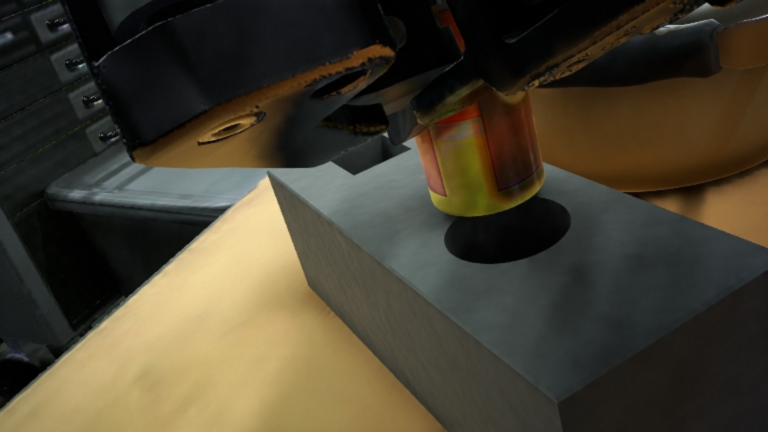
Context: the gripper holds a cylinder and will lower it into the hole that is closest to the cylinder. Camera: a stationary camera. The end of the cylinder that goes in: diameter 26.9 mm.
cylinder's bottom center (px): [488, 189]
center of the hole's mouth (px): [506, 228]
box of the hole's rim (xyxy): [444, 196, 571, 263]
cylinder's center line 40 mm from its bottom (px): [449, 23]
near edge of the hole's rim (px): [513, 261]
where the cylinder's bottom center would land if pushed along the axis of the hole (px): [490, 198]

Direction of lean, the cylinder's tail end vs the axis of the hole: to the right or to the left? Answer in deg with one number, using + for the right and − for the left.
-1

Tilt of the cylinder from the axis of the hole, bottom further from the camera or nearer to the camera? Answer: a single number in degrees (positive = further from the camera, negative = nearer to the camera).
-1

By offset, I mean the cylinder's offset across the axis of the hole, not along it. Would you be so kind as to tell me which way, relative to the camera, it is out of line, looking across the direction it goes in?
Away from the camera

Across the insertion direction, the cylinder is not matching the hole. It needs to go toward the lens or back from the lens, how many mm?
Toward the lens, 15 mm.
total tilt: 1°
